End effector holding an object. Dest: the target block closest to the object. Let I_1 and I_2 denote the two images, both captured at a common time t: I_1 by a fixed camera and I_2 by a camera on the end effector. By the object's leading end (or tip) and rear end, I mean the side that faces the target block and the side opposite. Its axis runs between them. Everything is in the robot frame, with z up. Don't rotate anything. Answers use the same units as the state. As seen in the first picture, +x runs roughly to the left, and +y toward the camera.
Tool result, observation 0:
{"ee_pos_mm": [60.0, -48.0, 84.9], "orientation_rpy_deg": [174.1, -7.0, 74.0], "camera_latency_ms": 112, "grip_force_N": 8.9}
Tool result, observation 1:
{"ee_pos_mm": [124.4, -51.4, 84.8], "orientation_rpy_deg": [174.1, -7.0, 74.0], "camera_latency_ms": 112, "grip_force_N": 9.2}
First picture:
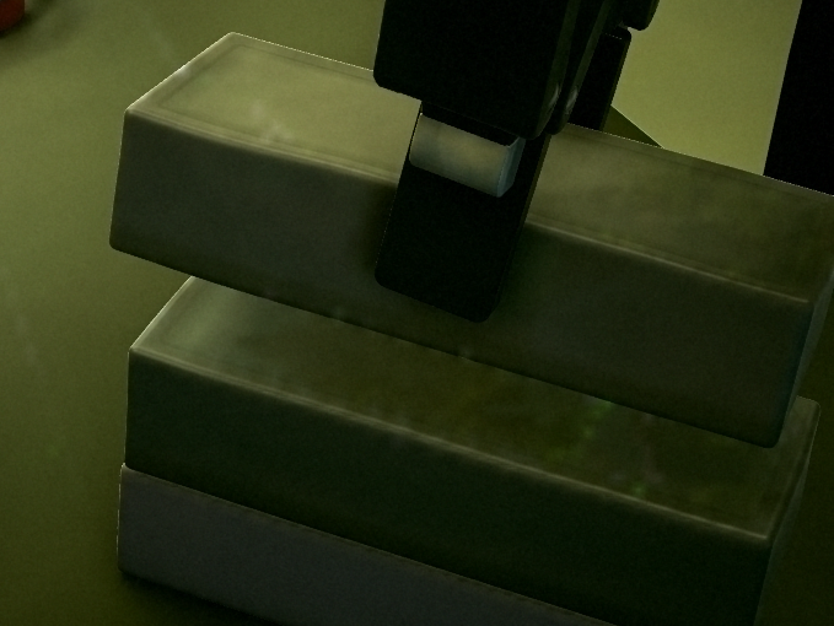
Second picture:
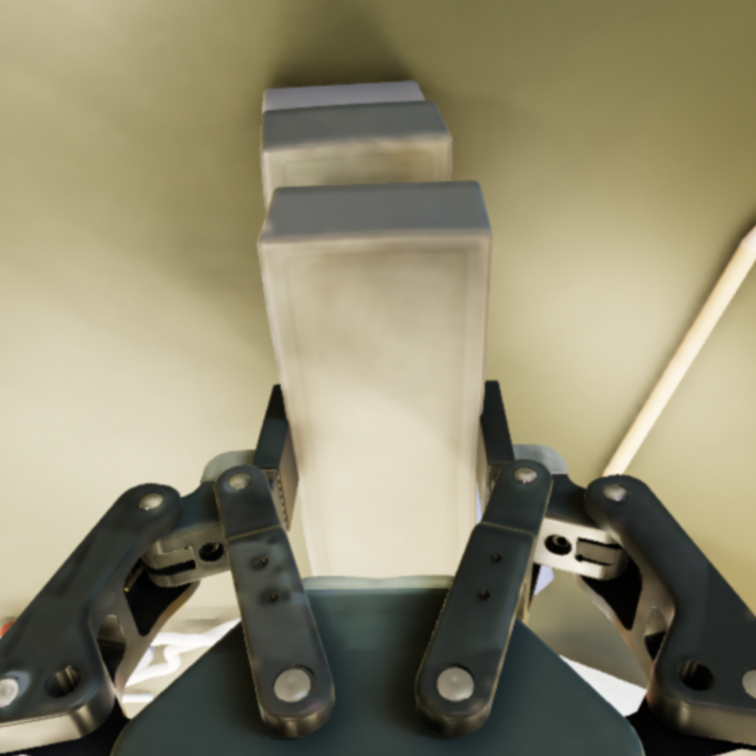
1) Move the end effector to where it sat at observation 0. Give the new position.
[60.0, -48.0, 84.9]
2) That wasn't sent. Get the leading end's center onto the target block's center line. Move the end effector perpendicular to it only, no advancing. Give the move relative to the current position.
[-4.4, -2.6, 0.0]
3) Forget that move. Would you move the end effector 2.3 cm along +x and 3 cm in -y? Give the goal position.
[147.4, -81.4, 84.8]
